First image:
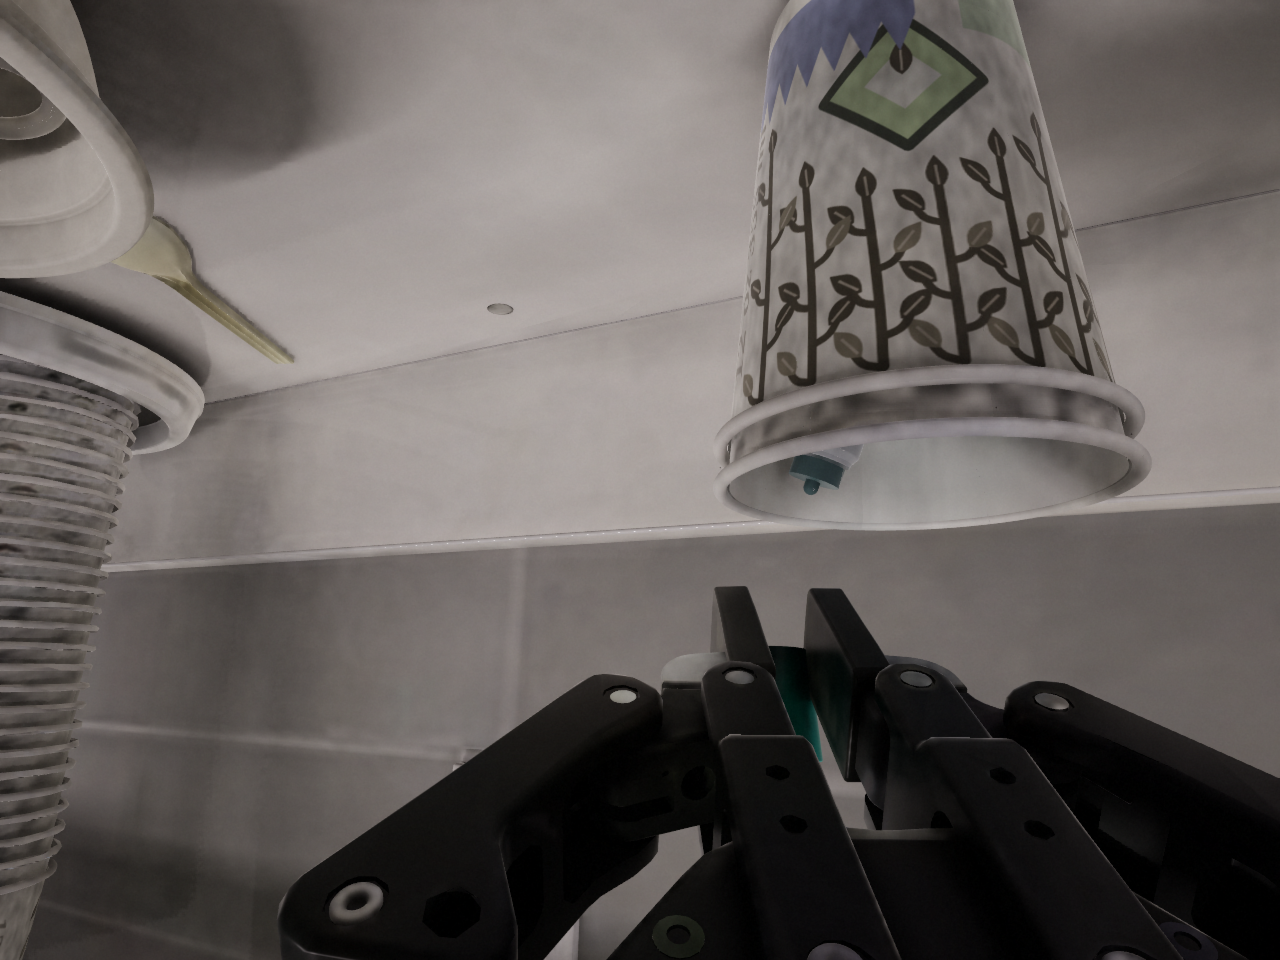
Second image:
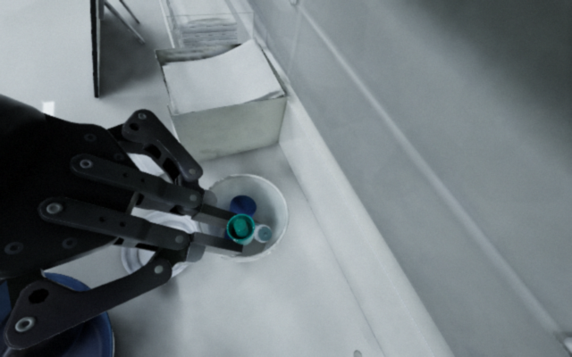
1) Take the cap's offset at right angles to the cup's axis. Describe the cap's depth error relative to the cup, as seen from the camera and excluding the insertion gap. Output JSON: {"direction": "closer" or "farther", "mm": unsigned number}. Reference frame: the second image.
{"direction": "closer", "mm": 31.4}
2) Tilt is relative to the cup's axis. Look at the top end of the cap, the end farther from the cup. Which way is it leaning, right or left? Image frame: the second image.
Left
